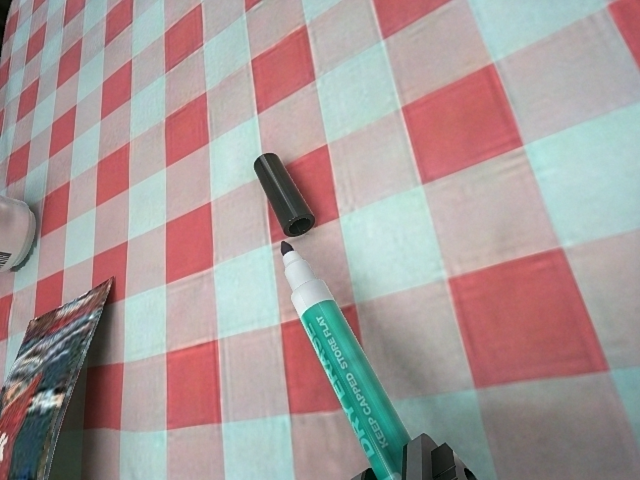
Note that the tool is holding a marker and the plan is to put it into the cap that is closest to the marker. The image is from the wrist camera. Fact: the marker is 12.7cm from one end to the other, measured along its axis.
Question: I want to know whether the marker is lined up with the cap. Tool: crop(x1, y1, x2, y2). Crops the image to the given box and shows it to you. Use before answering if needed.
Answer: crop(190, 190, 340, 340)
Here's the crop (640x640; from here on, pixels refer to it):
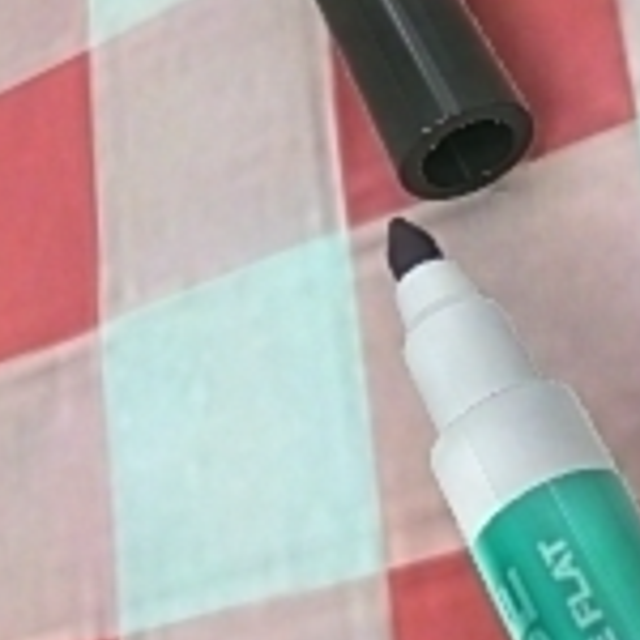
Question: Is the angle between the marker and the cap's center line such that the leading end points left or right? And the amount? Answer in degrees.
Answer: 1° left
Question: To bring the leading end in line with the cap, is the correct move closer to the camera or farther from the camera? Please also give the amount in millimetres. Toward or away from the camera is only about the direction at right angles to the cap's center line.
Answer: 14 mm farther
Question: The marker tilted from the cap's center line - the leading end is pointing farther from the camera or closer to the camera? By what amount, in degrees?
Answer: 4° farther
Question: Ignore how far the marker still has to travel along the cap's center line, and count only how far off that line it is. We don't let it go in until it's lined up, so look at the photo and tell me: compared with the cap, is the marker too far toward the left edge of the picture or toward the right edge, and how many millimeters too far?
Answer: Toward the left edge, 10 mm
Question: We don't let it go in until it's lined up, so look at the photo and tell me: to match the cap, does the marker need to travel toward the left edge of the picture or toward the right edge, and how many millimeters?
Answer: Toward the right edge, 10 mm
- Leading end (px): (395, 220)
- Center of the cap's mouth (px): (468, 154)
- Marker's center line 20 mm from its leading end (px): (475, 376)
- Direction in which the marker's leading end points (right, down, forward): [-0.43, -0.72, 0.54]
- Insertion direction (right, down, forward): [-0.42, -0.77, 0.48]
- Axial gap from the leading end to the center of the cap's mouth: 12 mm
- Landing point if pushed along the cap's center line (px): (352, 134)
